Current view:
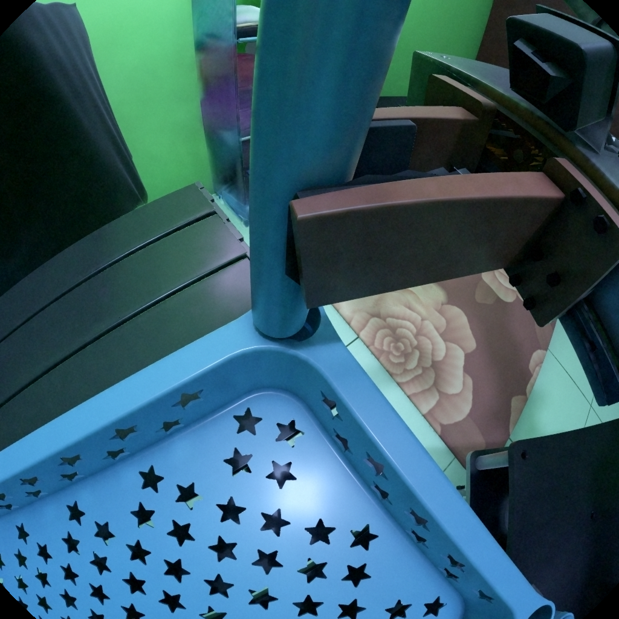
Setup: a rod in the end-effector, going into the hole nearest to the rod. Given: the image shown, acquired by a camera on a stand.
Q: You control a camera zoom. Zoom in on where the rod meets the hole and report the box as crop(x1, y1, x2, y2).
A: crop(110, 160, 400, 450)
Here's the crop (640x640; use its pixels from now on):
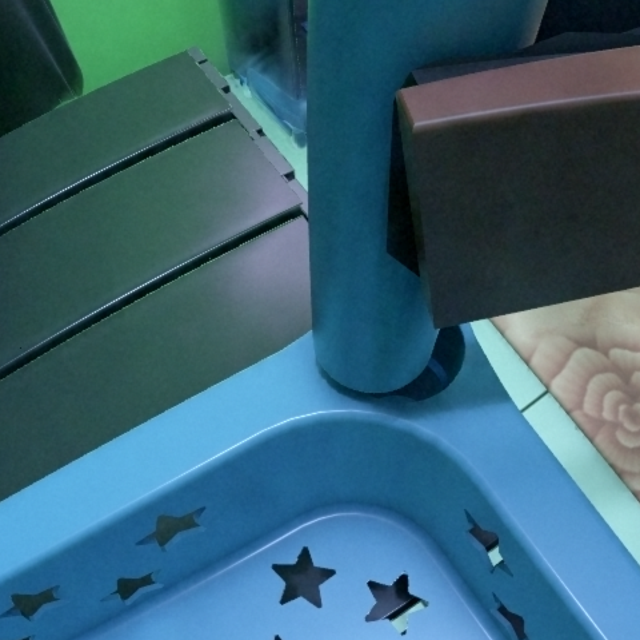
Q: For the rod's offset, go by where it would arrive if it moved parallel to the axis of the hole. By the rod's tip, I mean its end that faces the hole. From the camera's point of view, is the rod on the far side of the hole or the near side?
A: The near side
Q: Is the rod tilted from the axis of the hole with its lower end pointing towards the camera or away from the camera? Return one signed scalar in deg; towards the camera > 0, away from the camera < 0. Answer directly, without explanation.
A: 1
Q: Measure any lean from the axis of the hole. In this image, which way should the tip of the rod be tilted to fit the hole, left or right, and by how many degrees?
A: Right, 4 degrees
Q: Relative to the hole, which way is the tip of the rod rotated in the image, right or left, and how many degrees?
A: Left, 4 degrees
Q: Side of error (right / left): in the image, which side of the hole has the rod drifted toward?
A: Left
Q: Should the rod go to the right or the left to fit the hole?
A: It should go to the right.
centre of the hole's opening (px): (401, 344)
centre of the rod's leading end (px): (372, 343)
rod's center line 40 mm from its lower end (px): (403, 129)
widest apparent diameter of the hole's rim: 127 px
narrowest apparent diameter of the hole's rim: 109 px
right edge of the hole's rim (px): (465, 345)
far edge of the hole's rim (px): (402, 291)
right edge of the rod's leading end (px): (431, 347)
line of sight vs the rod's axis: 32 degrees
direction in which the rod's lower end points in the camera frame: [-0.16, 0.54, 0.83]
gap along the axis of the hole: 2.7 mm
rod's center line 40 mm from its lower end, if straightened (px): (372, 132)
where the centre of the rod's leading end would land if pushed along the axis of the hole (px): (372, 352)
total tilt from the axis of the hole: 4 degrees
